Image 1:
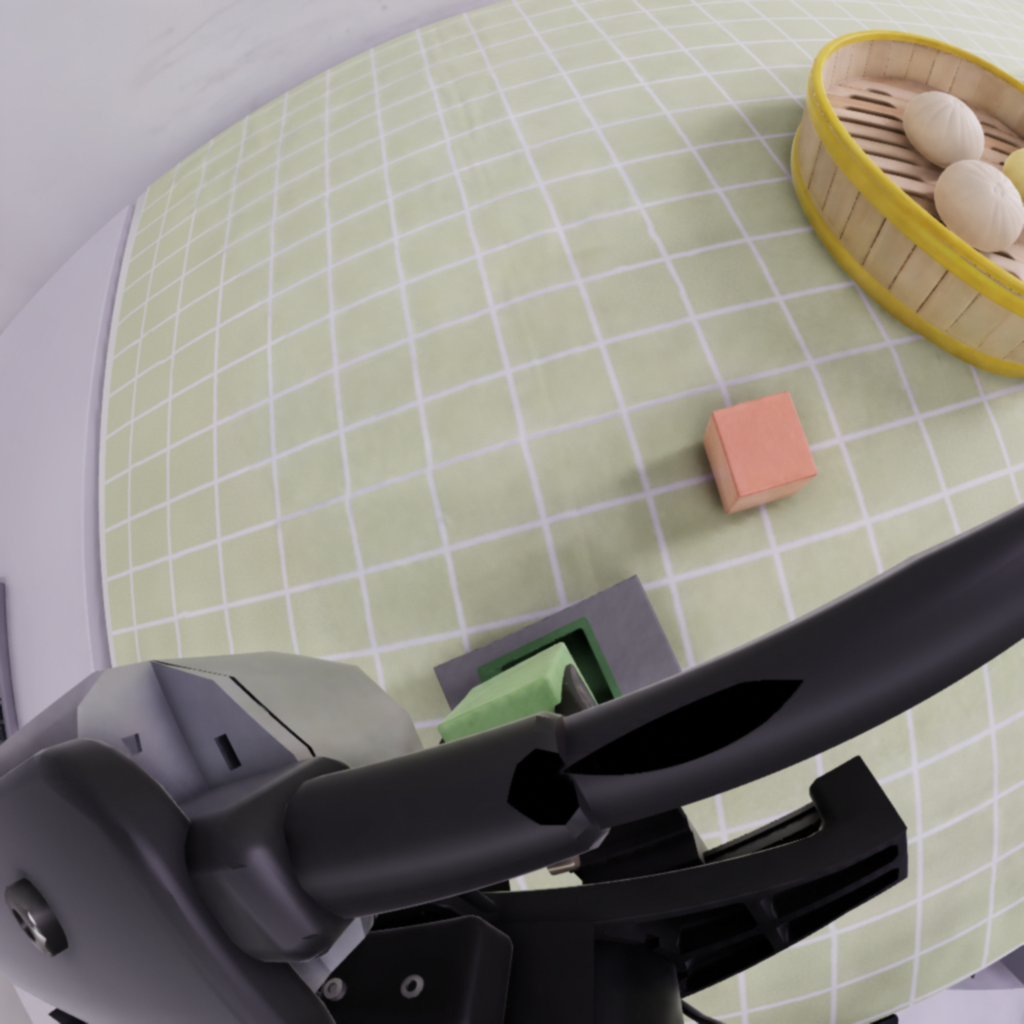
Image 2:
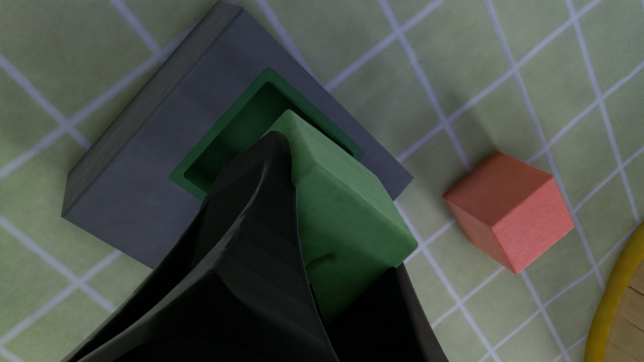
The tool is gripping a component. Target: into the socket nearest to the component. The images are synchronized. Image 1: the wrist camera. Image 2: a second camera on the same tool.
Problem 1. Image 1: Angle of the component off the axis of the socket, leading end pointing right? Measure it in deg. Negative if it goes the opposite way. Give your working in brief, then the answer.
Leading end at (540, 710)
10 mm back along its center line: (534, 721)
If it were straight, that would be at (534, 716)
The difference has a component of 0.5 px right
At about 3.22 px/mm, that's 0.5 / 3.22 = 0.2 mm
Its rear end leans asin(0.2 / 10) = 1° that way, so its leading end points left
Final answer: -1
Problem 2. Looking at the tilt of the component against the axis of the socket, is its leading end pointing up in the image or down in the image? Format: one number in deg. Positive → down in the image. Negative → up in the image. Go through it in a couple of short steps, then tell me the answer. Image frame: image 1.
Leading end at (540, 710)
10 mm back along its center line: (534, 721)
If it were straight, that would be at (534, 716)
The difference has a component of 5.1 px down in the image
At about 3.14 px/mm, that's 5.1 / 3.14 = 1.6 mm
Its rear end leans asin(1.6 / 10) = 9° that way, so its leading end points up in the image
Final answer: -9
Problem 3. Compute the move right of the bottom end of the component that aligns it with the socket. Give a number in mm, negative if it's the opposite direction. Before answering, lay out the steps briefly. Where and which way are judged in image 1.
Leading end at (540, 710), socket at (553, 698)
Gap along the axis ≈ 21.8 mm
Pushed straight in, it lands at (552, 699)
Its miss has a component of 1.1 px left
Scale that way ≈ 2.72 px/mm
Offset = 1.1 / 2.72 = 0.4 mm
Final answer: 0.4
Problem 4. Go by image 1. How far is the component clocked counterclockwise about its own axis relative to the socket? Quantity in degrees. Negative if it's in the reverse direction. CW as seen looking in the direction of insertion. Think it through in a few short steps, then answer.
Across its leading end, its midline runs from (514, 664) to (565, 754)
Matched to the socket, that would run from (517, 663) to (563, 755)
So it's rolled about 3° counterclockwise
Final answer: 3
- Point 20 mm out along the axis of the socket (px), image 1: (542, 708)
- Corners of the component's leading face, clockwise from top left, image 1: (469, 686), (563, 640), (614, 732), (519, 773)
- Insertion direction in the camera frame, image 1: [0.25, 0.18, 0.95]
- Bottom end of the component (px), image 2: (294, 188)
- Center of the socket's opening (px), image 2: (273, 164)
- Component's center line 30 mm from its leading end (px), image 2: (318, 246)
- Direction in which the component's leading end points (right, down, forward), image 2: [-0.22, -0.43, 0.87]
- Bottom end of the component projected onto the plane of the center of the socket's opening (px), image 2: (272, 163)
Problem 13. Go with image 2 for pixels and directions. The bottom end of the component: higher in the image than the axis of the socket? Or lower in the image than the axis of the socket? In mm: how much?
Higher, 0.3 mm
